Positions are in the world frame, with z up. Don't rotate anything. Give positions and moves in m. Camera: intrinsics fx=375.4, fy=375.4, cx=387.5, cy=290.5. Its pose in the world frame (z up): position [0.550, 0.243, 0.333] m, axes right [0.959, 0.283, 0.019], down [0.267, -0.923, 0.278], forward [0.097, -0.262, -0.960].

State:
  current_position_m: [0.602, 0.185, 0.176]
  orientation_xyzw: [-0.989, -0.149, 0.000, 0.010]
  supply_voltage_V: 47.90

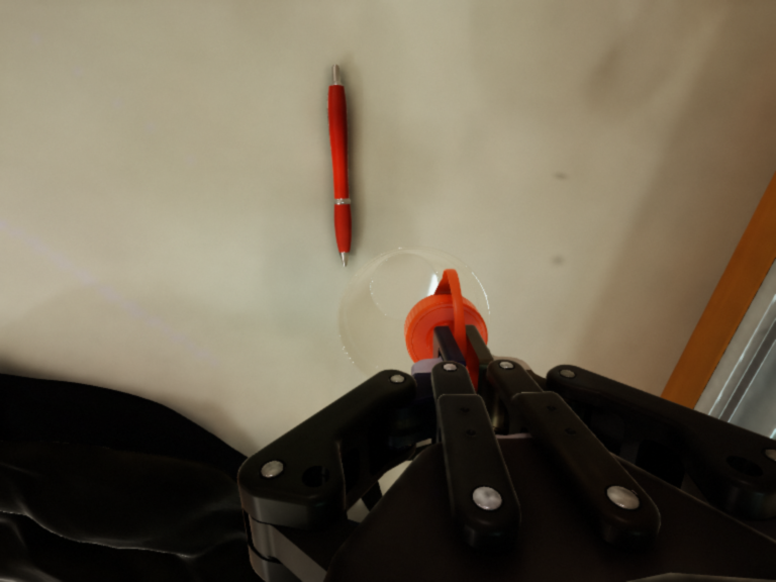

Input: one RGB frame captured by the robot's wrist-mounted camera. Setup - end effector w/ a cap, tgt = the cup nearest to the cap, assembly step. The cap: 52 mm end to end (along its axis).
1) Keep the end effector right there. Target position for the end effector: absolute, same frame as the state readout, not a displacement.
[0.602, 0.185, 0.176]
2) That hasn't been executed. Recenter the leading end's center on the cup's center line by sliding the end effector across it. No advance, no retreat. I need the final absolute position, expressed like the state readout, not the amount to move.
[0.591, 0.175, 0.176]
